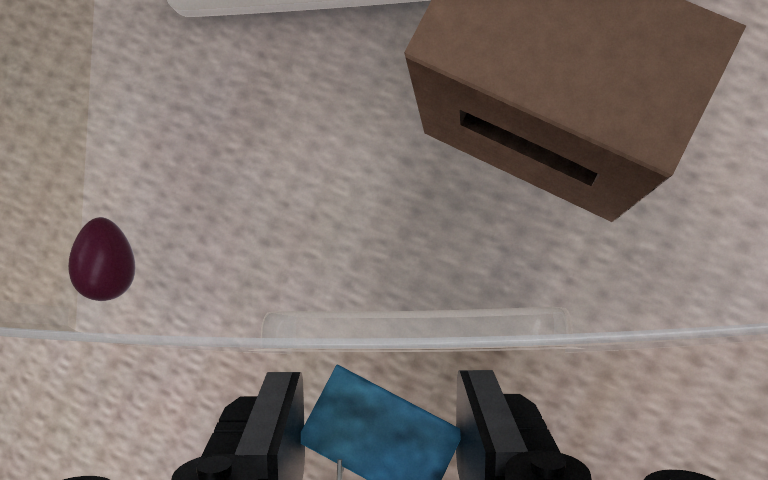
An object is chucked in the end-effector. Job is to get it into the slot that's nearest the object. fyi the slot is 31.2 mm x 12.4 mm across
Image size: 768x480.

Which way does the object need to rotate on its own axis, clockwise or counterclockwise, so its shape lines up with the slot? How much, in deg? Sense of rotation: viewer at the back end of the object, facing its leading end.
2.1° counterclockwise
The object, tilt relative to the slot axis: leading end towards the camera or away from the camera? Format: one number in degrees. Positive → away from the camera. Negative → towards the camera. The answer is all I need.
10.3
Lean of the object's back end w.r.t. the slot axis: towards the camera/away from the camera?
Towards
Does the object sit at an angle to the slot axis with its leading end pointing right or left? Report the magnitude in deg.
0.4° left
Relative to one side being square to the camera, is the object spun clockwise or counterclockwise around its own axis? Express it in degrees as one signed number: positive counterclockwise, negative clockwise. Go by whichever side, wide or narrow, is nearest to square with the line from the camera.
0.6
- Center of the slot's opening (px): [526, 148]
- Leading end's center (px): [399, 398]
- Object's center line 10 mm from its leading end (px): [377, 443]
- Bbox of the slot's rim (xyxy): [459, 108, 601, 186]
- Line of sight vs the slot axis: 75.9°
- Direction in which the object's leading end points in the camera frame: [0.46, -0.86, 0.23]
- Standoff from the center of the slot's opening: 58.2 mm
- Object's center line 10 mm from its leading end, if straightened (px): [377, 442]
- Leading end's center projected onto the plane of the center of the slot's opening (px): [526, 148]
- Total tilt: 10.3°
